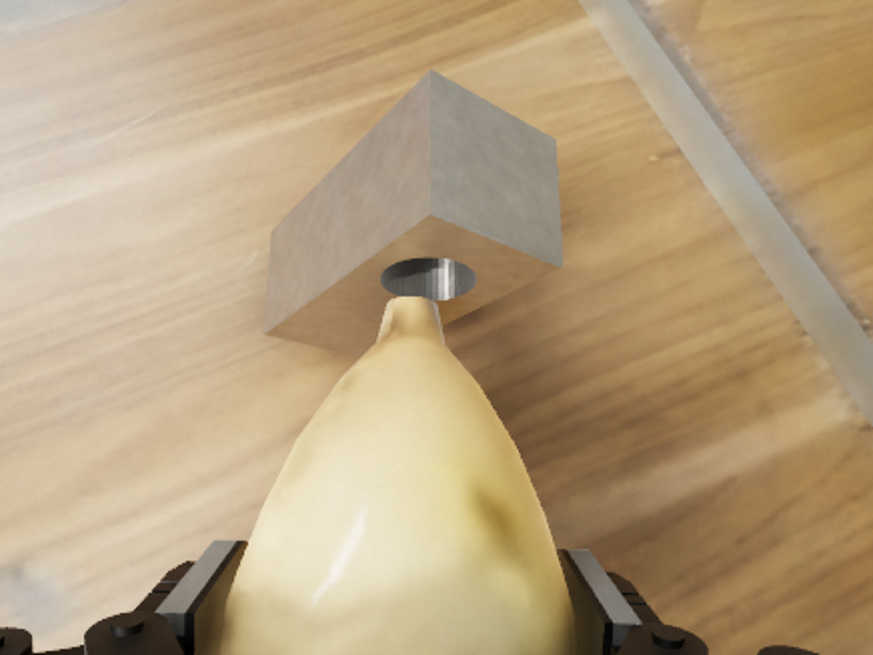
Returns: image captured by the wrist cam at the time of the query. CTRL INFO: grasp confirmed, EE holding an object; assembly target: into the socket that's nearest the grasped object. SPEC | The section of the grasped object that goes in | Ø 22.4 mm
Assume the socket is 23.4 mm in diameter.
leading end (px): (412, 303)
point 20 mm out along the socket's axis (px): (428, 359)
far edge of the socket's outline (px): (427, 301)

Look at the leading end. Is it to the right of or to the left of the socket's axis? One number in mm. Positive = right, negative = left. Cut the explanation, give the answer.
-3.8
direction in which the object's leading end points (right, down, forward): [0.03, -0.96, 0.29]
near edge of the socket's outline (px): (429, 257)

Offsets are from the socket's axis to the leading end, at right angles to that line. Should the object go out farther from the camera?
Yes

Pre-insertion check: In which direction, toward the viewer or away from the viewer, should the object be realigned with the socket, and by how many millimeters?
Away from the viewer, 1.6 mm
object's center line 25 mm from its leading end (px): (408, 405)
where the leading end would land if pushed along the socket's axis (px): (412, 277)
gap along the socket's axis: 6.6 mm

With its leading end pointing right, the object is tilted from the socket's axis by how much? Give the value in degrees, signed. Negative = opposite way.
1
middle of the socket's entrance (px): (428, 280)
